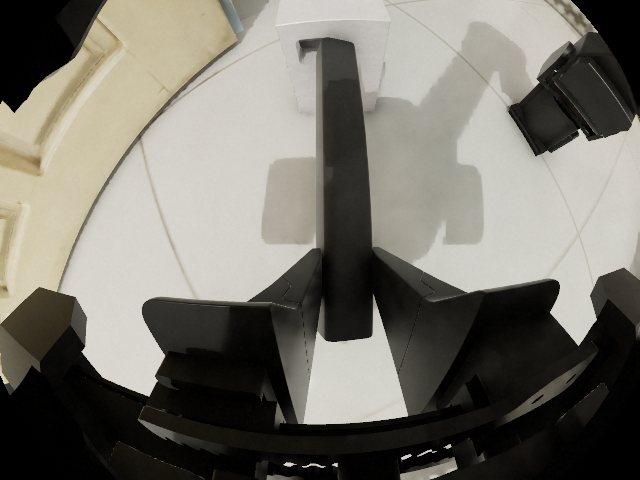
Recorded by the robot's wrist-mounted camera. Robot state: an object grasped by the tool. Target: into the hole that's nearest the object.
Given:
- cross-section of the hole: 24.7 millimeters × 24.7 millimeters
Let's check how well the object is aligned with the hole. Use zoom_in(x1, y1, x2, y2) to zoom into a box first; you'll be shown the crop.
zoom_in(260, 0, 400, 140)
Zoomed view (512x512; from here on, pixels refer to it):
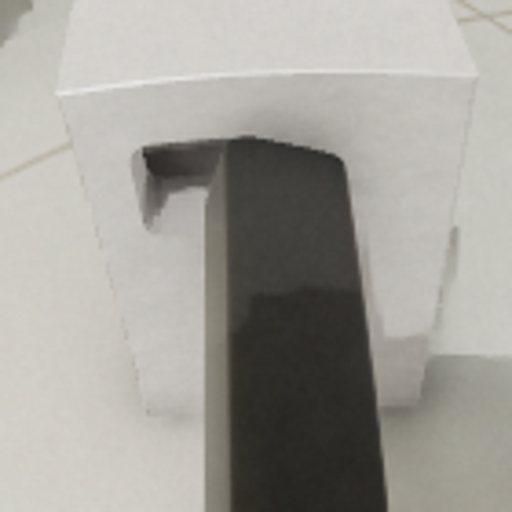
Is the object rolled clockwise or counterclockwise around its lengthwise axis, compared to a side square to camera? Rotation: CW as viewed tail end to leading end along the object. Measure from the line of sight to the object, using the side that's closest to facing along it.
clockwise
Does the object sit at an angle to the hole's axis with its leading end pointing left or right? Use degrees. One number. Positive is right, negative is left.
1
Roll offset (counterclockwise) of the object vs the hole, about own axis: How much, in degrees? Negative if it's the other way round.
-18
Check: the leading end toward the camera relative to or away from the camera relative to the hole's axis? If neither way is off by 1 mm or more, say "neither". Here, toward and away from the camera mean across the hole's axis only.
toward
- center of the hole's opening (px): [202, 188]
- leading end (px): [273, 185]
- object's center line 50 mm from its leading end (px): [285, 379]
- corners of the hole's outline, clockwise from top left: [125, 147], [265, 135], [270, 228], [146, 238]
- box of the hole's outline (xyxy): [125, 135, 270, 238]
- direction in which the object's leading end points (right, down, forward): [-0.01, -0.99, 0.11]
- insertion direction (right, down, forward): [-0.02, -0.99, 0.10]
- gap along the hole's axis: 0.003 m
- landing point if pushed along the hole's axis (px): [272, 176]
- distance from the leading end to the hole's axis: 0.013 m
